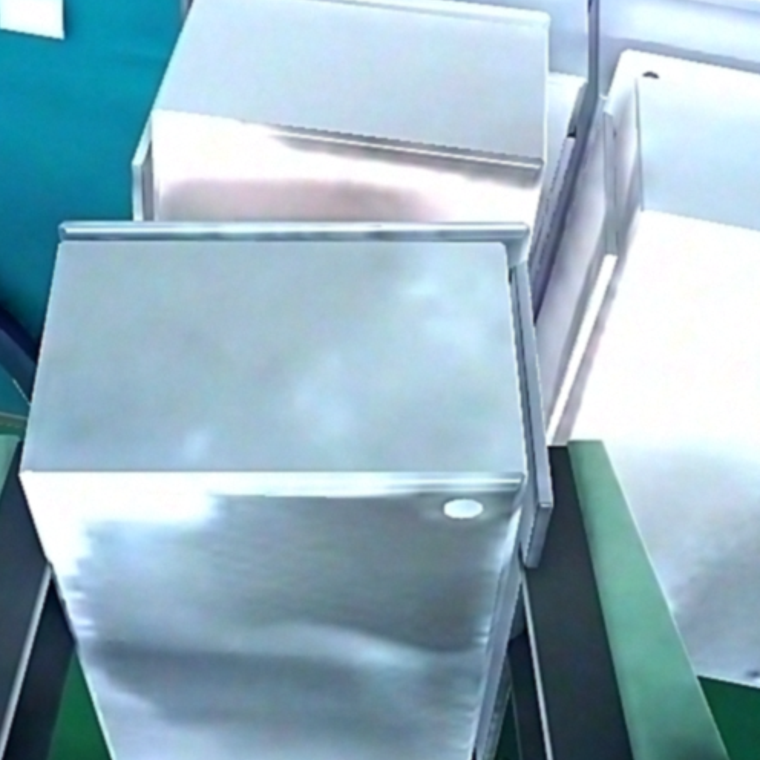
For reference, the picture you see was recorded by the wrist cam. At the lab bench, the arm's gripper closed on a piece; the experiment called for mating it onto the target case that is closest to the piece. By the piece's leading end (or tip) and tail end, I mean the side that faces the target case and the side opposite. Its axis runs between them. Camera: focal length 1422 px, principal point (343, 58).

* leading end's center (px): (302, 453)
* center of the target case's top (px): (312, 397)
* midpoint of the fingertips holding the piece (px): (295, 491)
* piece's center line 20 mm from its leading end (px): (299, 593)
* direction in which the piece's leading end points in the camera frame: [0.00, -0.72, 0.70]
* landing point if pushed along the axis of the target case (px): (315, 387)

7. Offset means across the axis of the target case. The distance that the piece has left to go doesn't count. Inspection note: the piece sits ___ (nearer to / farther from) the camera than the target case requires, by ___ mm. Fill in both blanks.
Nearer to, 3 mm

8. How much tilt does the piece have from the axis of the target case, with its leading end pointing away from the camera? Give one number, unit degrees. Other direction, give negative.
-8

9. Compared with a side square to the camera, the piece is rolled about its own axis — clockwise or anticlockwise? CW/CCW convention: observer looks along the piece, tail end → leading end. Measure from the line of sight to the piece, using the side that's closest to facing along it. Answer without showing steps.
anticlockwise

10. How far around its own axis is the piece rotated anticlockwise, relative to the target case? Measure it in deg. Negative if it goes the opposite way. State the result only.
+2
